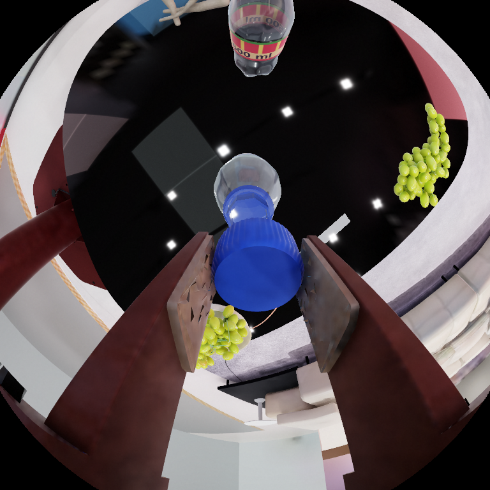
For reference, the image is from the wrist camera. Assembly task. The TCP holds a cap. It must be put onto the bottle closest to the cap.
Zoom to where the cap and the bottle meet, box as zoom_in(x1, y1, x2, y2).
zoom_in(200, 150, 360, 310)
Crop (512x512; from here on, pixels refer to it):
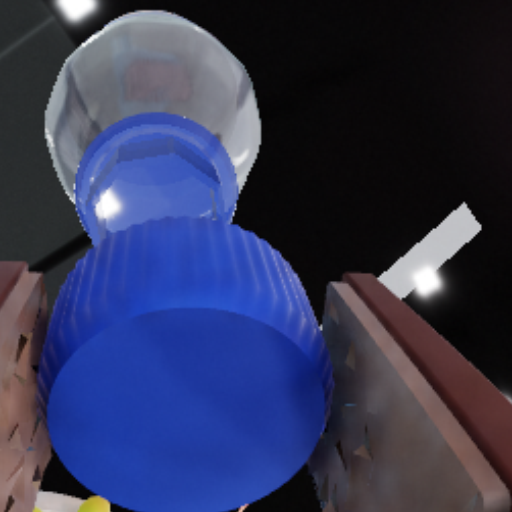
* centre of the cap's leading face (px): (181, 335)
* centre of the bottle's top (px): (157, 223)
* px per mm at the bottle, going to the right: 5.9
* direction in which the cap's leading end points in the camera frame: [0.01, -0.51, 0.86]
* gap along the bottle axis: 37.2 mm
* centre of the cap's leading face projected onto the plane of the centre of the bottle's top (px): (170, 223)
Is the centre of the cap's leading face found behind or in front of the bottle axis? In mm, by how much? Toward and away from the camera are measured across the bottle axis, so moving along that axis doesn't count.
behind, 0.2 mm
